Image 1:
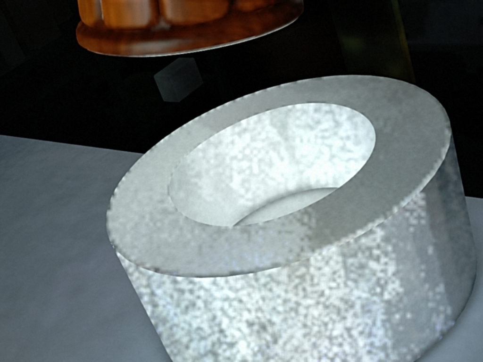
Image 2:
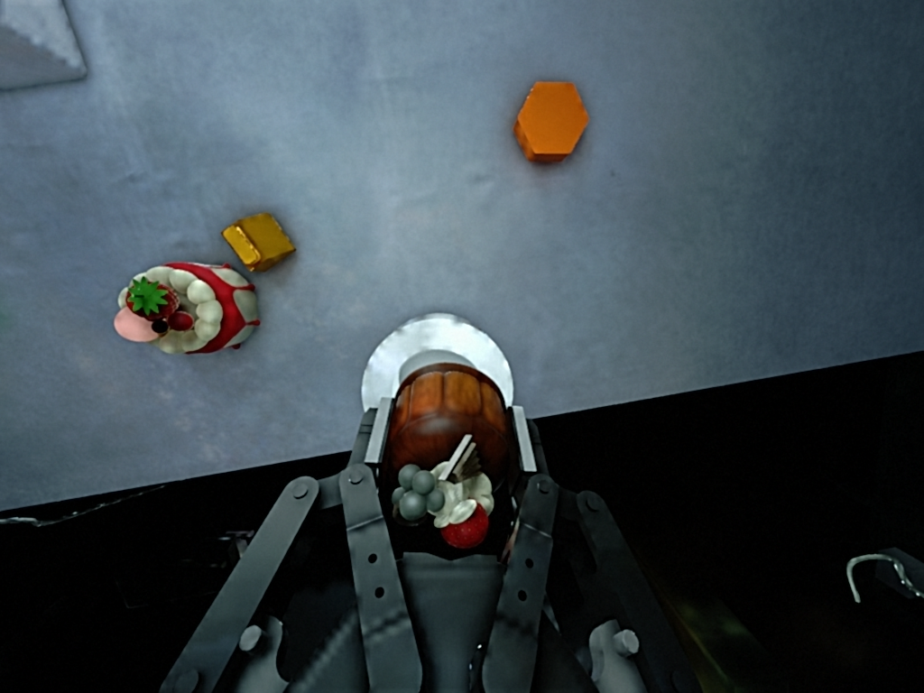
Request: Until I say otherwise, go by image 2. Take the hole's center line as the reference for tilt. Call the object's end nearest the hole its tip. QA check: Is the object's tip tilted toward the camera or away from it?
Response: The tip is tilted 12° toward the camera.
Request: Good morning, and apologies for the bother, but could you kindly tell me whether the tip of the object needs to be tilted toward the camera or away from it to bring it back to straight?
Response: Away
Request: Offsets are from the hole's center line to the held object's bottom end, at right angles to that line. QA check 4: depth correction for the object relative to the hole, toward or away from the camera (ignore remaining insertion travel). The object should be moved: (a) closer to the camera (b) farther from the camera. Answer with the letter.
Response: b
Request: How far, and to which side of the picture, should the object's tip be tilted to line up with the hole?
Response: 3° to the left
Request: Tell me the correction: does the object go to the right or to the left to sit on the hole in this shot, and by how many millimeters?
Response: To the left, 6 millimeters
